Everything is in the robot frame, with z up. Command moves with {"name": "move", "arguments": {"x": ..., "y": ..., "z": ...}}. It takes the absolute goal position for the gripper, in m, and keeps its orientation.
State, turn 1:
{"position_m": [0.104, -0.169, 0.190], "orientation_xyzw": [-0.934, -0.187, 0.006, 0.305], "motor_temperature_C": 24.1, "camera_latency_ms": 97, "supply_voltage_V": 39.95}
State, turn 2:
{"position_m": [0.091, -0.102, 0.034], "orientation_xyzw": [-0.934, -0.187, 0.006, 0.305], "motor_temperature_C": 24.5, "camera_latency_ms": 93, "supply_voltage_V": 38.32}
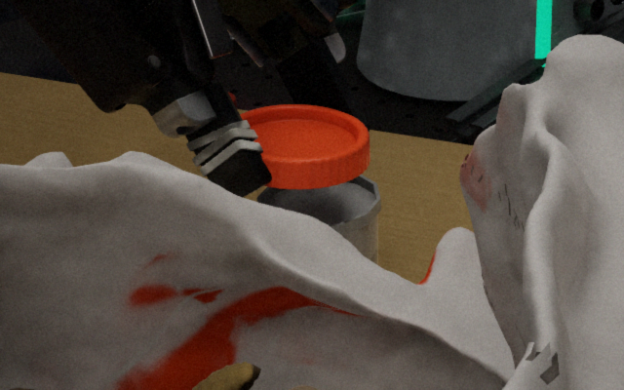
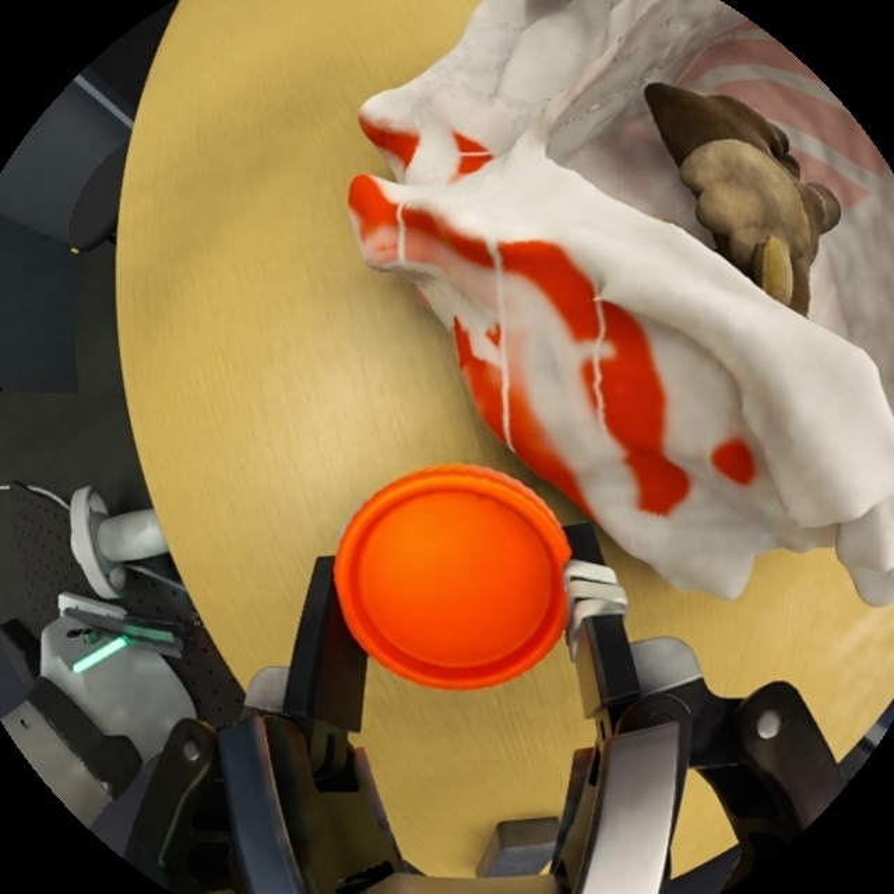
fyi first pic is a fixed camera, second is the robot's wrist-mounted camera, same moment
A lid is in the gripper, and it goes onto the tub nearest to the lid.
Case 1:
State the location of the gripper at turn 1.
[0.104, -0.169, 0.190]
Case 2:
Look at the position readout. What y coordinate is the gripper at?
-0.102 m
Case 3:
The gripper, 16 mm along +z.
{"name": "move", "arguments": {"x": 0.091, "y": -0.102, "z": 0.050}}
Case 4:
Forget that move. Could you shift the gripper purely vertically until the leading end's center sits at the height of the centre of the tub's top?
{"name": "move", "arguments": {"x": 0.091, "y": -0.102, "z": 0.011}}
